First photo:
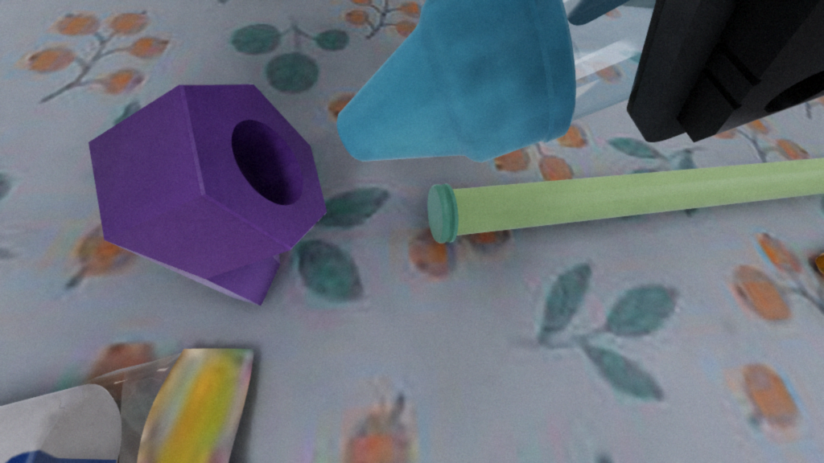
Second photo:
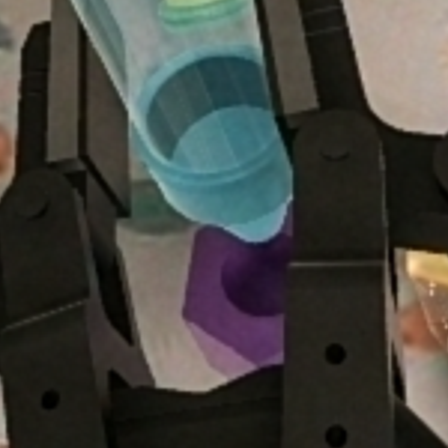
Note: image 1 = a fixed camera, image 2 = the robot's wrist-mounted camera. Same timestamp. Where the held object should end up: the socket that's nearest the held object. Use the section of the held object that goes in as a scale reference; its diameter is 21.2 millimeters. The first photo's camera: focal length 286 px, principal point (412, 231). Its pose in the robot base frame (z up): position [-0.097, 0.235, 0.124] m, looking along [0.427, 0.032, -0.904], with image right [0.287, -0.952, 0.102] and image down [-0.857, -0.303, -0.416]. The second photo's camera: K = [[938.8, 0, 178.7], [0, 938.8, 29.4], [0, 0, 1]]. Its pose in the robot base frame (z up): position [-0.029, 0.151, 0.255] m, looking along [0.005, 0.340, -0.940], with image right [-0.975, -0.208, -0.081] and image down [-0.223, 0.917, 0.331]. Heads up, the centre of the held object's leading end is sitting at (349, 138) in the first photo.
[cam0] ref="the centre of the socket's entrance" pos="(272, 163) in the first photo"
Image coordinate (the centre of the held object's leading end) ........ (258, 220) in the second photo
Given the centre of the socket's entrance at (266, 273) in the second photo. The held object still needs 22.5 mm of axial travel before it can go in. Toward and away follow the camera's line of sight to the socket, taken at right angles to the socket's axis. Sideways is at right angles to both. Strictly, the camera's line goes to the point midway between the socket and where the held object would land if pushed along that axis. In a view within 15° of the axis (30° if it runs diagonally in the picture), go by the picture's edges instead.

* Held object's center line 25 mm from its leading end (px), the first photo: (452, 90)
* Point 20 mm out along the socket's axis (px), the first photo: (338, 133)
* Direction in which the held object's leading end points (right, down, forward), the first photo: [-0.91, 0.30, 0.29]
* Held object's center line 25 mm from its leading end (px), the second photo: (233, 158)
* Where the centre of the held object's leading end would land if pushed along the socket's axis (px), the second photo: (276, 269)
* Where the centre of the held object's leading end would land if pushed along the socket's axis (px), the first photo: (273, 172)
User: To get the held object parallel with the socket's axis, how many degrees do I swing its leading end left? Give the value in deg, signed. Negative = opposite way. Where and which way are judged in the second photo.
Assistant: 1
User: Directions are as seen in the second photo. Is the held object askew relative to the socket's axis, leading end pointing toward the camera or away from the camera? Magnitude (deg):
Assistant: 0°
